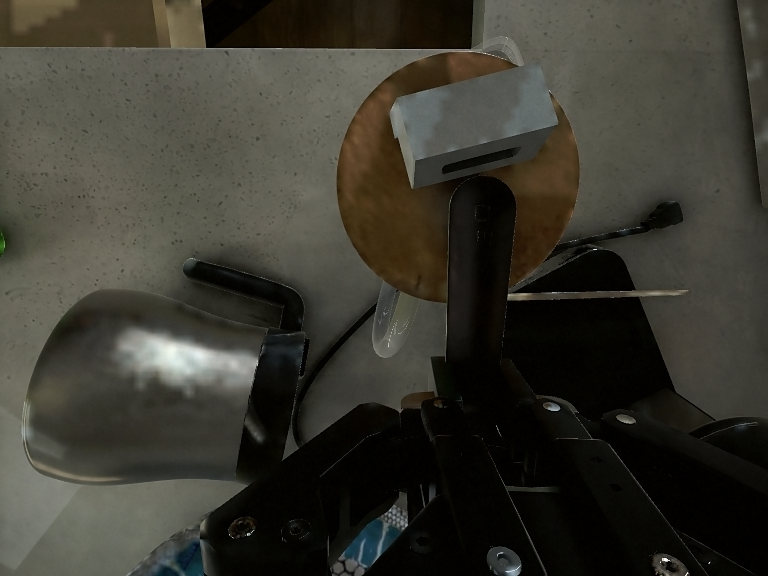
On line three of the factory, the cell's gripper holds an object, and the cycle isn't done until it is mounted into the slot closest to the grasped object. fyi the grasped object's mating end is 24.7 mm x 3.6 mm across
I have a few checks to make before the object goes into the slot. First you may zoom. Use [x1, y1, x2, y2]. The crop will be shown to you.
[390, 70, 710, 390]
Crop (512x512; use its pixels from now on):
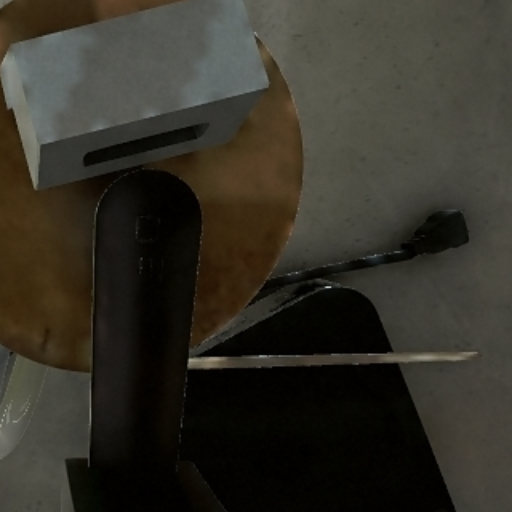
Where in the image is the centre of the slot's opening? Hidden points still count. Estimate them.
(144, 144)
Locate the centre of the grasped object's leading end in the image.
(151, 170)
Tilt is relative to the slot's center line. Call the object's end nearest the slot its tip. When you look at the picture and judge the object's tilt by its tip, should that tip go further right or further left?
The tip should go further left.
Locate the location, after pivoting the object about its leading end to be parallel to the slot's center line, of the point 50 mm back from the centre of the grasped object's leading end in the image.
(213, 380)
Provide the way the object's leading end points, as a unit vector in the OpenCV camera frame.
[0.06, -1.00, -0.05]
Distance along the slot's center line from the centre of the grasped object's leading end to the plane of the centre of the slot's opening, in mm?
6.9 mm
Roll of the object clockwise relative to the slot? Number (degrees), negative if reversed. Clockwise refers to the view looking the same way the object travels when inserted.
1.1
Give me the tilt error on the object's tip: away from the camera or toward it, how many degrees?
Toward the camera, 5.4°
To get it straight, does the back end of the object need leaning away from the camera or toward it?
Toward the camera
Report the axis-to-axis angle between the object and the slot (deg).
20.4 degrees
